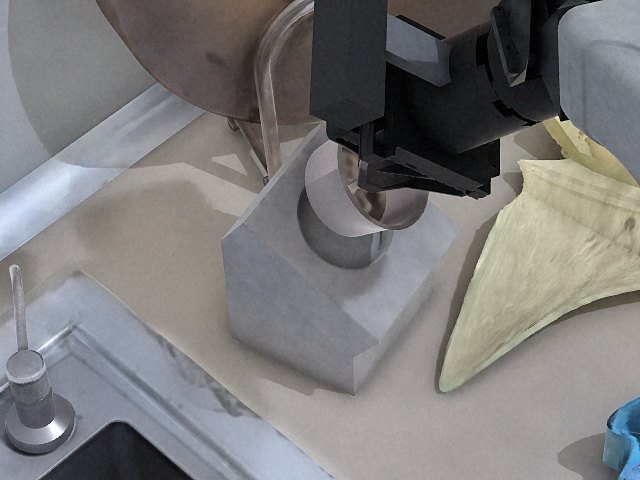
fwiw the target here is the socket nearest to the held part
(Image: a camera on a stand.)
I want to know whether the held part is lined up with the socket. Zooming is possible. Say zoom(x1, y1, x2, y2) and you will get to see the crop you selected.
zoom(230, 80, 460, 310)
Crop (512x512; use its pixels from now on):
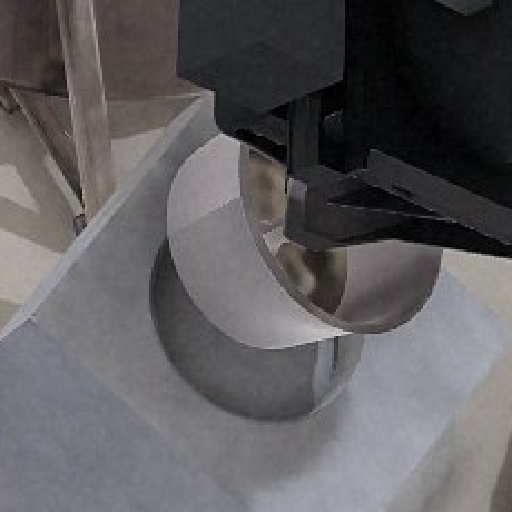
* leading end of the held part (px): [251, 244]
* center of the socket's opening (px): [258, 307]
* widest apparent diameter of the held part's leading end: 219 px
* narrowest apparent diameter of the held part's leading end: 156 px
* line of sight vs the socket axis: 30°
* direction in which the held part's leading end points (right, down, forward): [-0.63, 0.27, 0.73]
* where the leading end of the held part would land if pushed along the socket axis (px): [219, 268]
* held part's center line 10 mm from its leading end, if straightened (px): [267, 232]
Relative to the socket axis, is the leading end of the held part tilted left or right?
left
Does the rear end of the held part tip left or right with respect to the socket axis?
right
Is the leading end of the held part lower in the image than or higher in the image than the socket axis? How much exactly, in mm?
higher, 9 mm
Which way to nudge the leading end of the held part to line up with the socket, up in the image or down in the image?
down
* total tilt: 16°
